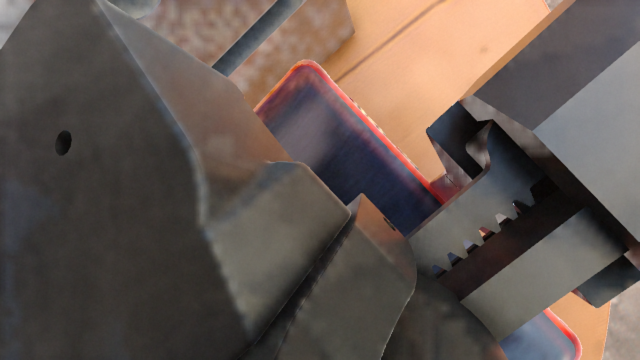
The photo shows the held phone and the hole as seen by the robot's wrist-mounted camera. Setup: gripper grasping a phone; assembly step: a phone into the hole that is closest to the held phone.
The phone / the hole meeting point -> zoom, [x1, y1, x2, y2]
[130, 0, 360, 230]
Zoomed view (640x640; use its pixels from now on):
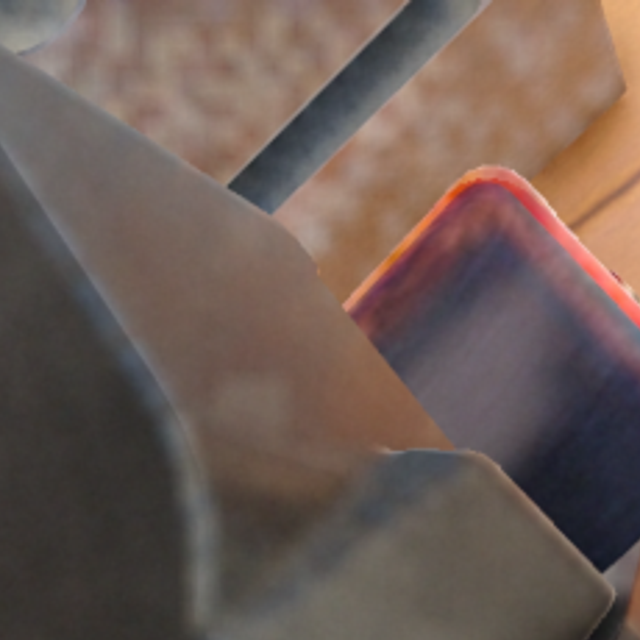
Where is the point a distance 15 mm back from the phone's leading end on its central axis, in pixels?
(395, 374)
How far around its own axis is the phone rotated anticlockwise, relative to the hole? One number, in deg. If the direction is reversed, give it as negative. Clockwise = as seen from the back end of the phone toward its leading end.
+1
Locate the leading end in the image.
(342, 313)
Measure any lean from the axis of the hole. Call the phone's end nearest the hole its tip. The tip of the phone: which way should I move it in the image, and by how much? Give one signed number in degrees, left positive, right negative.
-3°
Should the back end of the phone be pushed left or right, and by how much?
Left, 3°
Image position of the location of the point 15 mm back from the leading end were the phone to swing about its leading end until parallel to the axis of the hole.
(393, 378)
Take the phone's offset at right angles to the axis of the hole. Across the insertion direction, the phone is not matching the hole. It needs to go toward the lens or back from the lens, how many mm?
Toward the lens, 16.0 mm.
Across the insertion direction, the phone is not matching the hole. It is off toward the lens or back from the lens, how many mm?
Back from the lens, 16.0 mm.
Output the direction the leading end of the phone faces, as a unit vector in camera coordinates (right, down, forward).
[-0.65, -0.74, 0.15]
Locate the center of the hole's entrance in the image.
(287, 163)
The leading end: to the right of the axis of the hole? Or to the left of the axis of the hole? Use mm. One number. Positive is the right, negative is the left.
-8.6
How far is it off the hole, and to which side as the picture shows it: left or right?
8.6 mm to the left
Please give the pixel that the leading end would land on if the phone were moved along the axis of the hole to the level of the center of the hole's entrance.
(277, 232)
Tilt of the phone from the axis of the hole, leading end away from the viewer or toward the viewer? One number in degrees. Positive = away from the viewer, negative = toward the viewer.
+3
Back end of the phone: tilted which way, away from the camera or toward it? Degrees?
Toward the camera, 3°
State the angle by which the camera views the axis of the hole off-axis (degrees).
61
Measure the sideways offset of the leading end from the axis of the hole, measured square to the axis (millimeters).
18.2
